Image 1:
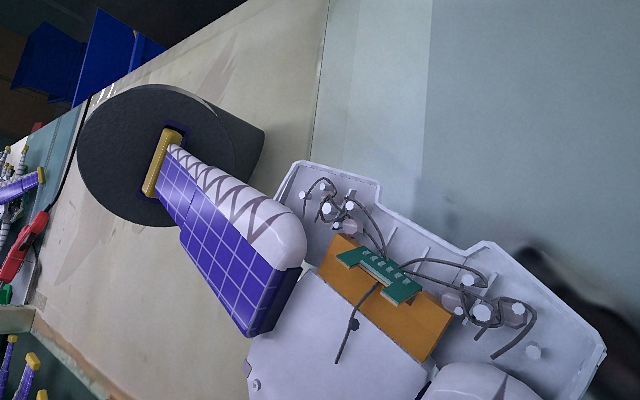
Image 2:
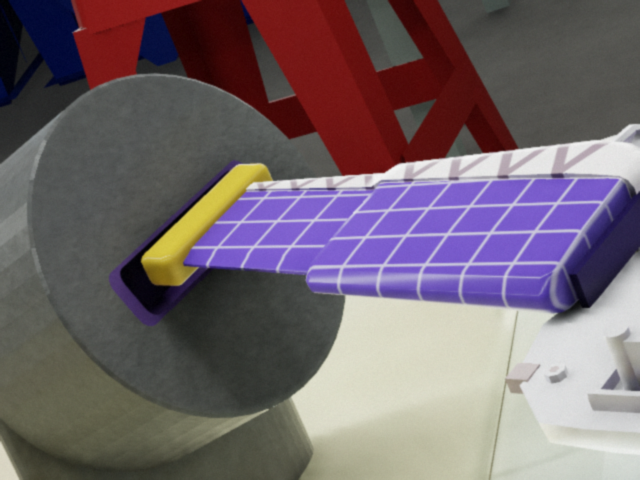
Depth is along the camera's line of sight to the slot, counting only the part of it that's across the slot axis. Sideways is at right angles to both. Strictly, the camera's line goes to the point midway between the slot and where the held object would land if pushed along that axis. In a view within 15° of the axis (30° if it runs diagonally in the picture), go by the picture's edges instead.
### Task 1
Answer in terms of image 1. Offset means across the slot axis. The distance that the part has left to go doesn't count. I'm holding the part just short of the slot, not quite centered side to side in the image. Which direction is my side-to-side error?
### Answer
Leftward.
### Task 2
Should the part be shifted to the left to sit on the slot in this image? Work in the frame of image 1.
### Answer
No
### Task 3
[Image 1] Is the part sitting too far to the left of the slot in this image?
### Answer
Yes
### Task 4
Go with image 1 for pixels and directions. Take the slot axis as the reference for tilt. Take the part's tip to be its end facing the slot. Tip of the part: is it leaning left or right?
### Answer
Left.
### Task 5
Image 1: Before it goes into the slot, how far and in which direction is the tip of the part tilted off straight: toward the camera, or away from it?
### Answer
3.9° toward the camera
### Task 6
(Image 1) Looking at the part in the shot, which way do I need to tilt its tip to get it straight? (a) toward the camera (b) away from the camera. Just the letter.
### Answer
b
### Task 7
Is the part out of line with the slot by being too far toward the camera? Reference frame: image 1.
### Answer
Yes
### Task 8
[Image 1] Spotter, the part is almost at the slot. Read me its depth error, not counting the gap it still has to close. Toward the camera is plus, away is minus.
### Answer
+1.8 mm
